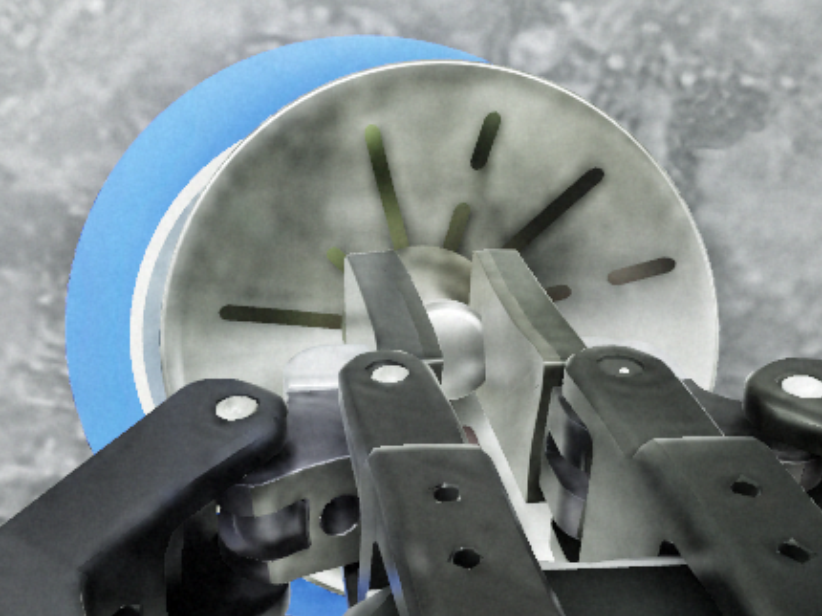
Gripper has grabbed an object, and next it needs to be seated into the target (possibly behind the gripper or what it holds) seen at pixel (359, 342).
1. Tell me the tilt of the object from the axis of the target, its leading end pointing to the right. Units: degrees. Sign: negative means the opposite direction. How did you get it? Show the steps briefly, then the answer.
Leading end at (419,325)
20 mm back along its center line: (439,342)
If it were straight, that would be at (427,350)
The difference has a component of 11.8 px to the right
At about 6.75 px/mm, that's 11.8 / 6.75 = 1.7 mm
Its back end leans asin(1.7 / 20) = 5° that way, so its leading end points to the left
Answer: -5
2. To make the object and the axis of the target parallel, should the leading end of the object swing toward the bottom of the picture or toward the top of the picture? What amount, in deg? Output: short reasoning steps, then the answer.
Leading end at (419,325)
20 mm back along its center line: (439,342)
If it were straight, that would be at (427,350)
The difference has a component of 8.7 px toward the top of the picture
At about 6.54 px/mm, that's 8.7 / 6.54 = 1.3 mm
Its back end leans asin(1.3 / 20) = 4° that way, so its leading end points toward the bottom of the picture
Answer: Up, 4 deg
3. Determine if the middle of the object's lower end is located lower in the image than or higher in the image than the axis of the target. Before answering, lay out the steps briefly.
Leading end at (419,325), target at (359,342)
Gap along the axis ≈ 4.1 mm
Pushed straight in, it lands at (418,320)
Its miss has a component of 22.9 px toward the top of the picture
Scale that way ≈ 5.69 px/mm
Offset = 22.9 / 5.69 = 4.0 mm
Answer: Higher
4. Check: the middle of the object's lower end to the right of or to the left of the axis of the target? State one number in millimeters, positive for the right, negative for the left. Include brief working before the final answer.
Leading end at (419,325), target at (359,342)
Gap along the axis ≈ 4.1 mm
Pushed straight in, it lands at (418,320)
Its miss has a component of 58.7 px to the right
Scale that way ≈ 5.84 px/mm
Offset = 58.7 / 5.84 = 10.1 mm
Answer: 10.1
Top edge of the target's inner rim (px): (362,119)
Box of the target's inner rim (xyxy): [141, 119, 584, 552]
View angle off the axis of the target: 12 deg
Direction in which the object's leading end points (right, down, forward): [0.02, -0.06, 1.00]
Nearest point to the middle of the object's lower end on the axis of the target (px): (359,347)
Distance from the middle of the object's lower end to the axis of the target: 10.8 mm
